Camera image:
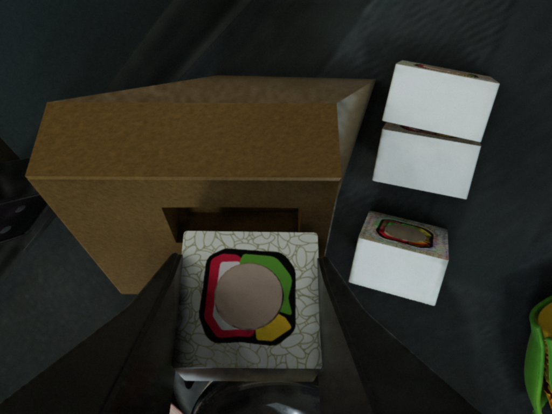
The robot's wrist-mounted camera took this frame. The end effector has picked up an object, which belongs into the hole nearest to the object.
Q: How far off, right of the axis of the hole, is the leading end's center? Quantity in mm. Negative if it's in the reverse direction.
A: 5.3

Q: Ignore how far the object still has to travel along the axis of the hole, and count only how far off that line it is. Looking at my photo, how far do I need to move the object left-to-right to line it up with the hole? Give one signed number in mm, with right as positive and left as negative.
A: -5.3 mm

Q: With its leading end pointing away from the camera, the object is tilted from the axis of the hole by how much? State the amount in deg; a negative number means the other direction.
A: -2

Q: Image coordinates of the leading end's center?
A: (251, 246)

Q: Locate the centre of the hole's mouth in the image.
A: (234, 226)

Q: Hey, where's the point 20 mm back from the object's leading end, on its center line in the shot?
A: (249, 313)

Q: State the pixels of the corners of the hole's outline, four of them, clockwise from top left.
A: (161, 206), (301, 207), (298, 243), (176, 243)

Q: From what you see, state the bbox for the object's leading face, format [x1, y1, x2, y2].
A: [183, 230, 317, 260]

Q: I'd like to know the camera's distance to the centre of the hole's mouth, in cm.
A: 14.8 cm

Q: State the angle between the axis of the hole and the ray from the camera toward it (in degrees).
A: 63

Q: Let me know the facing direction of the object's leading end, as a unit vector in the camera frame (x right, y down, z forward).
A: [0.00, -0.89, 0.46]

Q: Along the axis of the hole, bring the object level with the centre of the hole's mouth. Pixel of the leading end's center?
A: (252, 229)

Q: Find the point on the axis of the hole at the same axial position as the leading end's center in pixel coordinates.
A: (233, 243)
